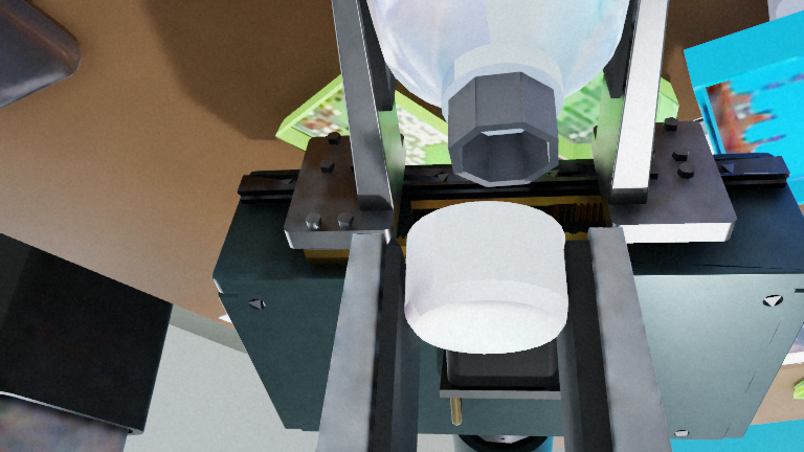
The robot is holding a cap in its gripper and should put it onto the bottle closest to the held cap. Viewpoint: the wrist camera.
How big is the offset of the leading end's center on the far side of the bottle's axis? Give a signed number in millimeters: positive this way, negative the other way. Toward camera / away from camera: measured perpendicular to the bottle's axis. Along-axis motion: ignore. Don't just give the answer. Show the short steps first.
Leading end at [484, 242], bottle at [503, 156]
Gap along the axis ≈ 14.3 mm
Pushed straight on, it lands at [482, 159]
Its miss has a component of 1.4 px farther from the camera
Scale that way ≈ 3.85 px/mm
Offset = 1.4 / 3.85 = 0.4 mm
Final answer: 0.4
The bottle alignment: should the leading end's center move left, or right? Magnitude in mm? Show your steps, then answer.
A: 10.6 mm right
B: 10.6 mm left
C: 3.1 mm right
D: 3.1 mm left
Leading end at [484, 242], bottle at [503, 156]
Gap along the axis ≈ 14.3 mm
Pushed straight on, it lands at [482, 159]
Its miss has a component of 21.0 px left
Scale that way ≈ 6.7 px/mm
Offset = 21.0 / 6.7 = 3.1 mm
Final answer: C
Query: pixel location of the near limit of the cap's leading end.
[482, 201]
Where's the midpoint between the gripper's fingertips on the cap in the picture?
[486, 276]
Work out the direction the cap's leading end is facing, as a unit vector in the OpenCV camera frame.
[0.04, -0.87, 0.50]
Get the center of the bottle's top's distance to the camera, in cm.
10.0 cm
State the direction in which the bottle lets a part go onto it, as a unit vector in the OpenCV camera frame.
[0.04, -0.87, 0.49]
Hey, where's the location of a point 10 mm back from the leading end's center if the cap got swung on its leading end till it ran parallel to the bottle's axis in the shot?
[486, 308]
